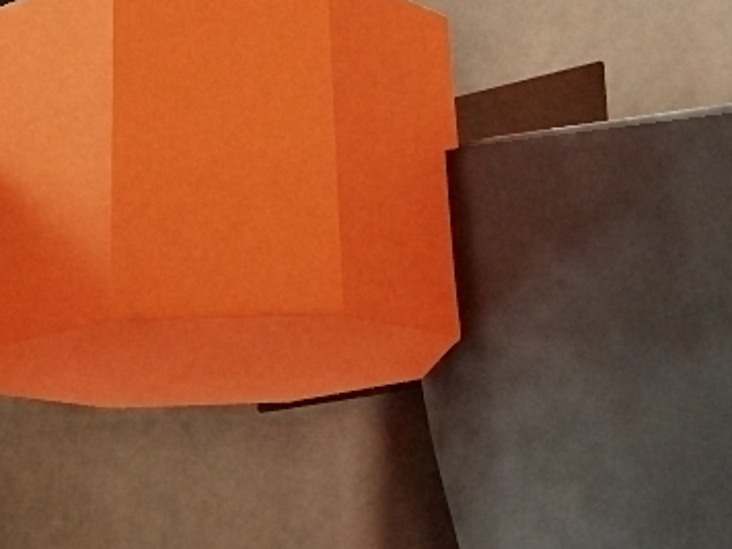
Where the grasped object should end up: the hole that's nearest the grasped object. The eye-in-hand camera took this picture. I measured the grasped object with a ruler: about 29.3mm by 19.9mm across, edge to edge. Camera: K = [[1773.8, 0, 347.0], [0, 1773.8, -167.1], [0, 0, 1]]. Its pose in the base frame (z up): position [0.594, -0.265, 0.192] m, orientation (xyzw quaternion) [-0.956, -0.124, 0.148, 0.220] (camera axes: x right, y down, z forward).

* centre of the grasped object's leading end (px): (354, 238)
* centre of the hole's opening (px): (427, 239)
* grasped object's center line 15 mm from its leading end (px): (205, 200)
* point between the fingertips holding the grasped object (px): (187, 215)
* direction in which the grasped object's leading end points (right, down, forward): [0.61, 0.32, 0.72]
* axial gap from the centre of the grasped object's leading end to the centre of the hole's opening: 11 mm
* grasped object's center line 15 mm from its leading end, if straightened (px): (215, 175)
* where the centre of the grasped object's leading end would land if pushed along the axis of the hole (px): (438, 276)

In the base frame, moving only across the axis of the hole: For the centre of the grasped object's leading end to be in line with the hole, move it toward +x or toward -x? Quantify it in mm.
2 mm -x

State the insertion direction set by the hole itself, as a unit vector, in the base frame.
[0.37, 0.08, -0.93]

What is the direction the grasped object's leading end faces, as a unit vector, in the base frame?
[0.38, 0.18, -0.91]

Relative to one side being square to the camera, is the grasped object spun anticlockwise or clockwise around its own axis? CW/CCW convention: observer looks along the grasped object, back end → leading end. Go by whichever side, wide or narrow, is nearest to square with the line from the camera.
anticlockwise

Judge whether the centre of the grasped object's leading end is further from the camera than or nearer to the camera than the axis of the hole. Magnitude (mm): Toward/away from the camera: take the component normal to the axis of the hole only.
2 mm nearer

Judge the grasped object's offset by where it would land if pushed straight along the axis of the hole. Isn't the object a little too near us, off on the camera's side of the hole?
Yes

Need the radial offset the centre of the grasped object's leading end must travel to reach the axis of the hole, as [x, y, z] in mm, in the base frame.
[-1.7, 2.4, -0.5]
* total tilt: 6°
